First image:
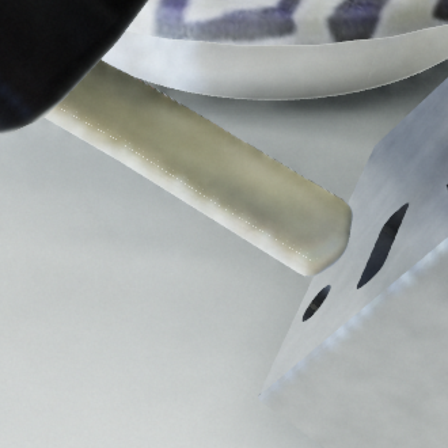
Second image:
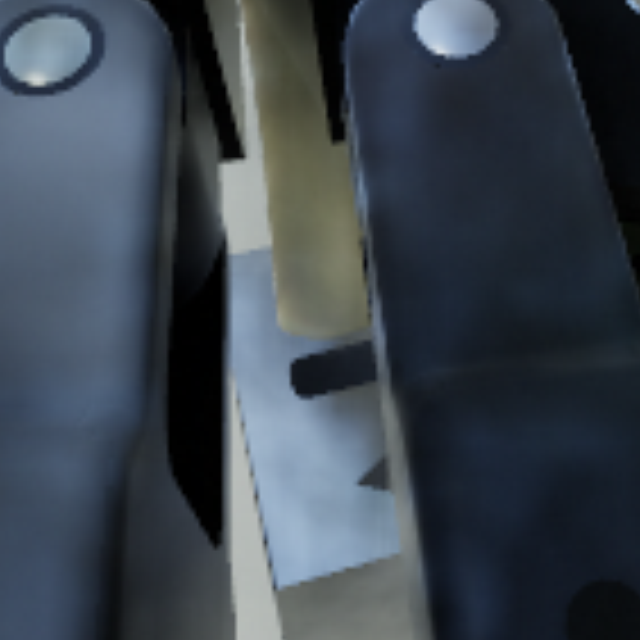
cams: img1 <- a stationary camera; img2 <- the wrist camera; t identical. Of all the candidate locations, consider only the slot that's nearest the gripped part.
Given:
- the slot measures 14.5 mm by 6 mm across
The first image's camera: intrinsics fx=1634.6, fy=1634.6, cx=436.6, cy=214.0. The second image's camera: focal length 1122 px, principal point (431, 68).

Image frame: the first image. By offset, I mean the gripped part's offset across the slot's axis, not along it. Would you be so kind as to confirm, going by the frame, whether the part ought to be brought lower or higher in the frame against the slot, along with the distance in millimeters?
Higher, 3.3 mm
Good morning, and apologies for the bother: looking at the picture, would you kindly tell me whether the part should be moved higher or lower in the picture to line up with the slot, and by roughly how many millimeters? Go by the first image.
Higher, by 3.3 mm
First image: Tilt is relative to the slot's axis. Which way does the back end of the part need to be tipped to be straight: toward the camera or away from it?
The back end needs to be tipped toward the camera.
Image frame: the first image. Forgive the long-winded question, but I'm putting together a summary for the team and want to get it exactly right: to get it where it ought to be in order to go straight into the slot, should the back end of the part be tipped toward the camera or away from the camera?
Toward
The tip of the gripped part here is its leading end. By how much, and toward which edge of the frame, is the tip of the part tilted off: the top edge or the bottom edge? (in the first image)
6° toward the top edge
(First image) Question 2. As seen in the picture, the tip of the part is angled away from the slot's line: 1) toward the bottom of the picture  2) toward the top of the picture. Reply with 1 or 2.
2
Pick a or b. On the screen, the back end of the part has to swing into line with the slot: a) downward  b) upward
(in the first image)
b
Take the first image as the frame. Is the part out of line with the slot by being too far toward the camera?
No
